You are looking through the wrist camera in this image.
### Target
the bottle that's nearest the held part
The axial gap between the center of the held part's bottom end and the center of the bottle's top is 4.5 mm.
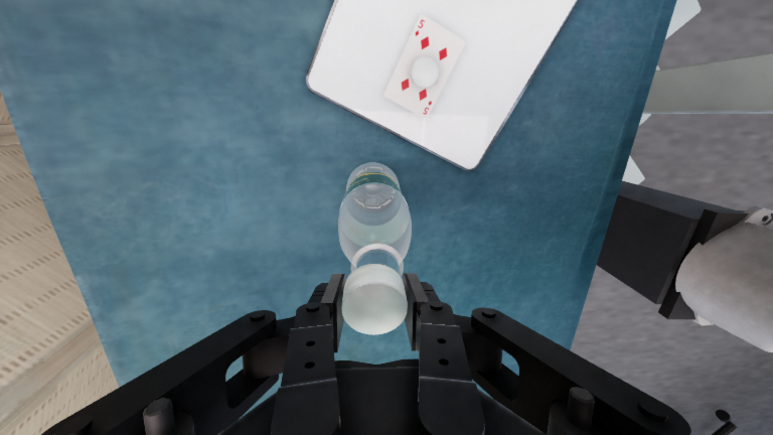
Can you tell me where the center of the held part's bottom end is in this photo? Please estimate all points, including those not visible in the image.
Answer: [374, 288]

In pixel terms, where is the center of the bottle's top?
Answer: [378, 283]

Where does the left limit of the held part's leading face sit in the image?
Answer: [344, 289]

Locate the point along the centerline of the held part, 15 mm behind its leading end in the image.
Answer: [374, 308]

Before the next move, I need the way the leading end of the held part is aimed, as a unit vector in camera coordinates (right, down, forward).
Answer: [-0.06, -0.40, 0.91]

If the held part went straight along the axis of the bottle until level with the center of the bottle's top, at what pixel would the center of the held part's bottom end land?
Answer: [374, 283]

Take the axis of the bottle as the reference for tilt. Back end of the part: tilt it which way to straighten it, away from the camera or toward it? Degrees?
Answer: Toward the camera, 4°

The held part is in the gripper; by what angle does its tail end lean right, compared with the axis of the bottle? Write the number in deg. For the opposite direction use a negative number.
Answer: 0

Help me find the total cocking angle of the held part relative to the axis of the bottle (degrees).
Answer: 4°
